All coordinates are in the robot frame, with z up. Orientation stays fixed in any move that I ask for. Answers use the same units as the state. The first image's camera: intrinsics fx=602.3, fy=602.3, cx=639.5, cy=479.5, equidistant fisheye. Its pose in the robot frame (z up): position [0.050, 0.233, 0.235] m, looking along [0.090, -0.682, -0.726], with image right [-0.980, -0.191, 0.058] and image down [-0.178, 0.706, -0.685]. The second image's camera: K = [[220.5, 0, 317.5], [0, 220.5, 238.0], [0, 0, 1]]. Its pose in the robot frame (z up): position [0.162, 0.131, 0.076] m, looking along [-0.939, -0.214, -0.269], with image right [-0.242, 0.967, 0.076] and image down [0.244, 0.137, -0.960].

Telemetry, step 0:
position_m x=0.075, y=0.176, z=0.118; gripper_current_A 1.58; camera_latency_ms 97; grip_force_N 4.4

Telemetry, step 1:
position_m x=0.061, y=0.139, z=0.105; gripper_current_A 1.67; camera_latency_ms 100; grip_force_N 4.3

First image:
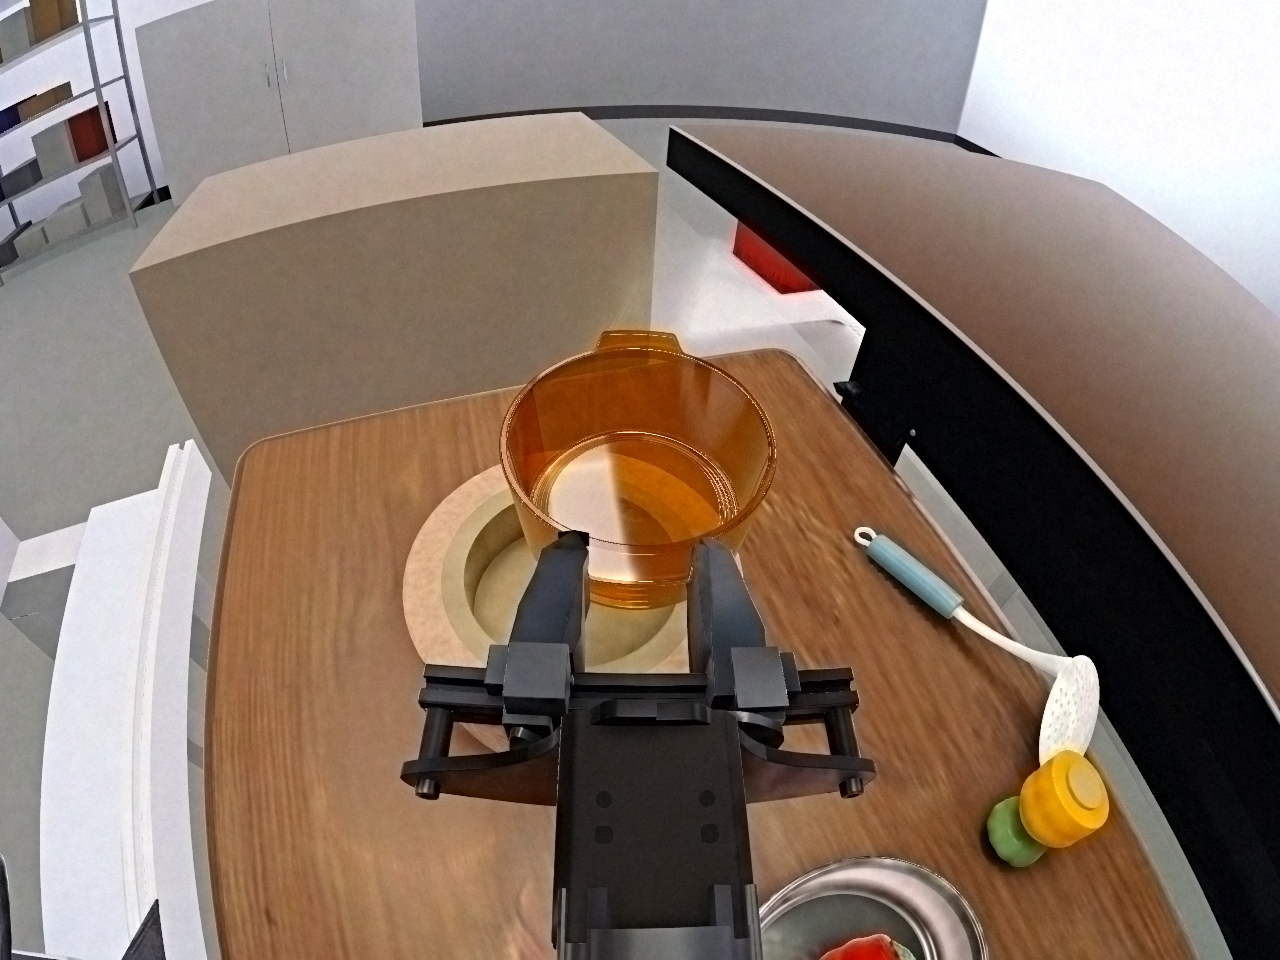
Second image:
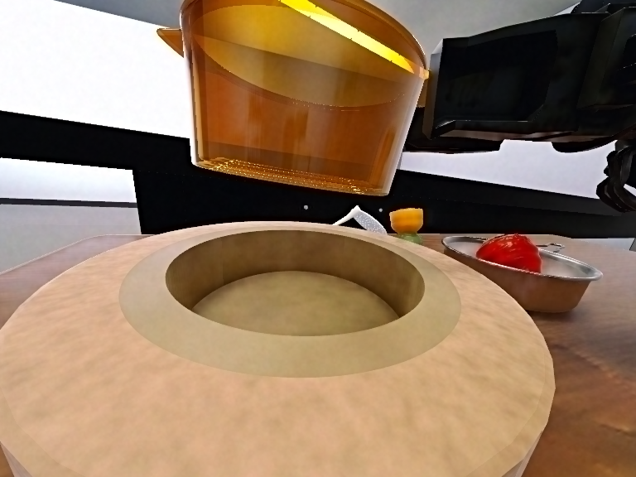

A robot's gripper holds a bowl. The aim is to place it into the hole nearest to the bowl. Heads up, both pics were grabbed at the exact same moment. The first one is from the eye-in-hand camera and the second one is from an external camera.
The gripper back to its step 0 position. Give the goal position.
x=0.075, y=0.176, z=0.118
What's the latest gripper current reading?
1.67 A
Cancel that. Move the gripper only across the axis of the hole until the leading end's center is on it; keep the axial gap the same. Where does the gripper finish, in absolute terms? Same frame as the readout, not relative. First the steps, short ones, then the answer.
Now at x=0.061, y=0.139, z=0.105
Move by x=0.020, y=0.011, z=0.000
x: 0.061 + 0.020 = 0.081
y: 0.139 + 0.011 = 0.150
z: 0.105 + 0.000 = 0.105
Answer: x=0.081, y=0.150, z=0.105
